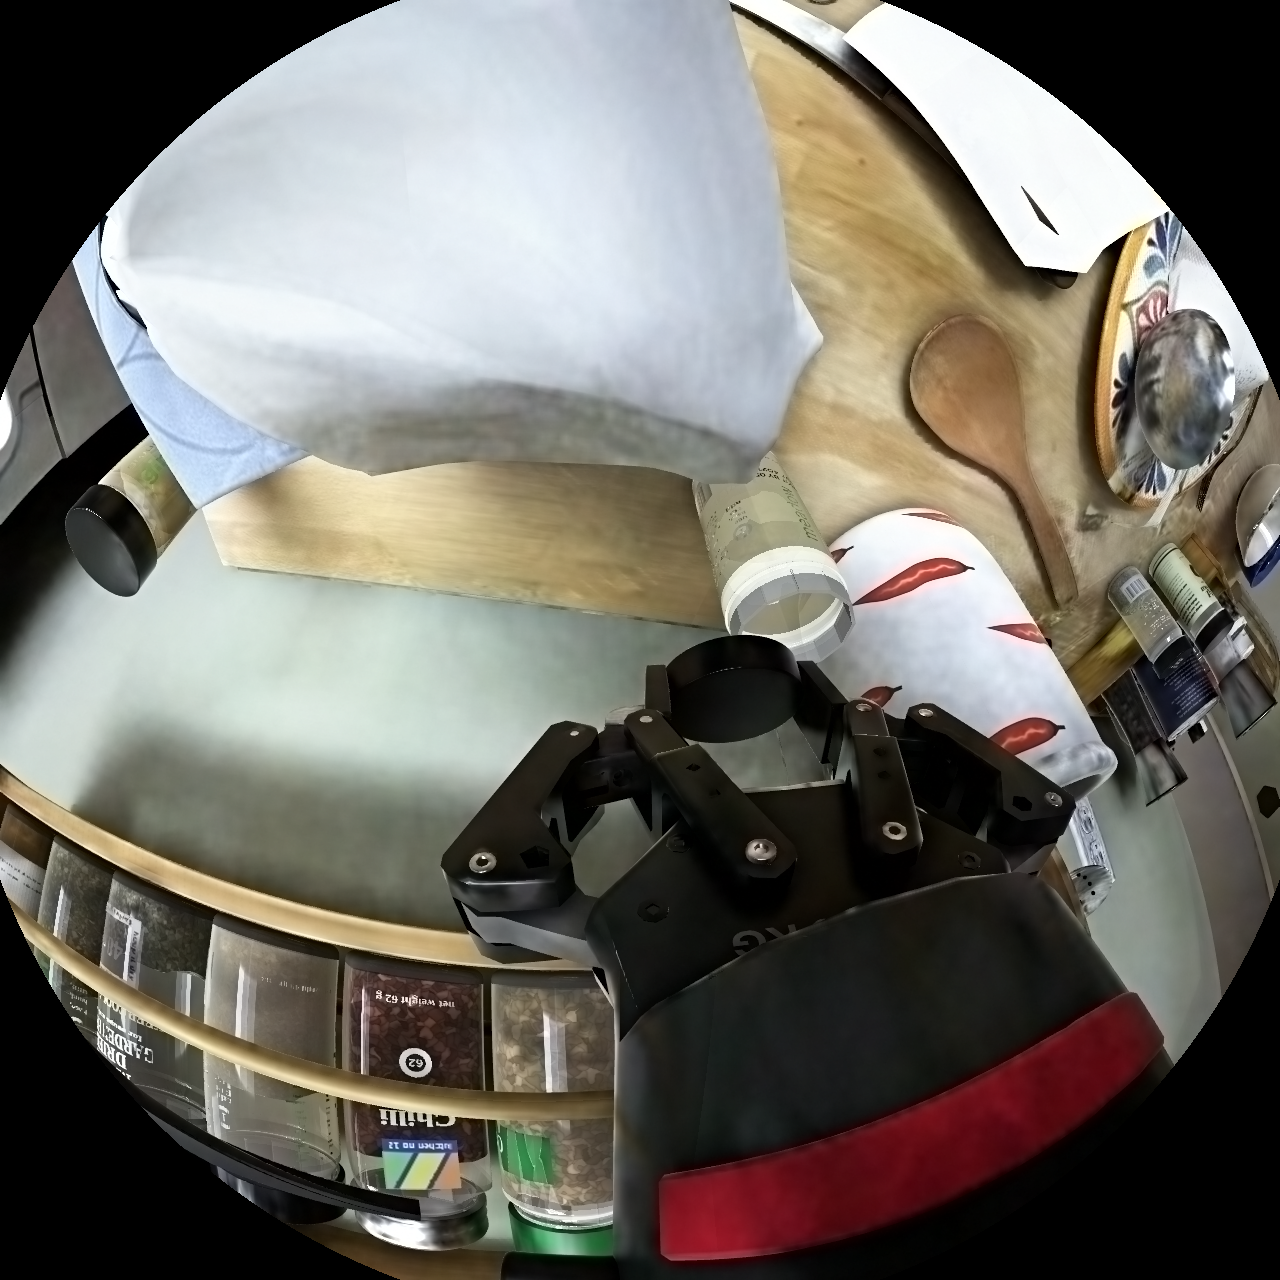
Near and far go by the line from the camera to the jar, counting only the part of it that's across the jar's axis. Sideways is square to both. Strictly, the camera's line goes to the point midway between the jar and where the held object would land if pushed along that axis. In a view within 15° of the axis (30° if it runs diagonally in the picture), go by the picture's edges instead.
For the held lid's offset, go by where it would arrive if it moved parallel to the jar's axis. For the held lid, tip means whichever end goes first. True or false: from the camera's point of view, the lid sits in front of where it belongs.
False
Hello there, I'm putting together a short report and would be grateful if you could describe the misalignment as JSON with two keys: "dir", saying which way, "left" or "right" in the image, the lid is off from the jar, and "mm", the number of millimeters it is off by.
{"dir": "left", "mm": 27}
